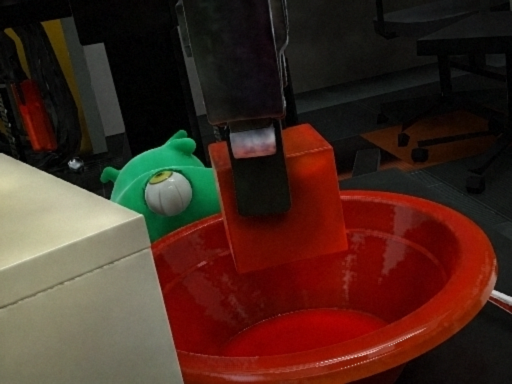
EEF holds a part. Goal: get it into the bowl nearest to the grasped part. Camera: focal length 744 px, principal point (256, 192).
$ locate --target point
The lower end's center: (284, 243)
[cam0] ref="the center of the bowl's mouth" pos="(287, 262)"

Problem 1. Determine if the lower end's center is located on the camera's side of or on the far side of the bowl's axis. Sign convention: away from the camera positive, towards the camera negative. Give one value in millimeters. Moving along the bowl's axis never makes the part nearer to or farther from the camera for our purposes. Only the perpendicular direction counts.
2.1
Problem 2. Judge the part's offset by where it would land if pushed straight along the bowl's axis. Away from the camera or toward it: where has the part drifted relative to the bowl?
Away from it
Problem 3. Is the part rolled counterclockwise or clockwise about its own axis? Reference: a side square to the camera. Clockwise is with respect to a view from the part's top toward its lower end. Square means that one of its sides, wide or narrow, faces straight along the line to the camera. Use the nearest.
Counterclockwise
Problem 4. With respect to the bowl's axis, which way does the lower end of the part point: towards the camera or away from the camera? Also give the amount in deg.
Towards, 1°
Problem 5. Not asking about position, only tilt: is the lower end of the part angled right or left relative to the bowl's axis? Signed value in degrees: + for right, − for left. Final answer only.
0
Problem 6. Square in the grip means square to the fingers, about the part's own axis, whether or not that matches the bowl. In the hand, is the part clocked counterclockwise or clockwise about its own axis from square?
Counterclockwise
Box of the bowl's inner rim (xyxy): [125, 200, 457, 355]
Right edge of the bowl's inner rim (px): (452, 234)
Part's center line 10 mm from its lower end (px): (280, 223)
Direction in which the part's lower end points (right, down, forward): [0.18, 0.93, 0.31]
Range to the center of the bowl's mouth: 33.3 cm
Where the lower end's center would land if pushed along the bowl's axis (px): (287, 260)
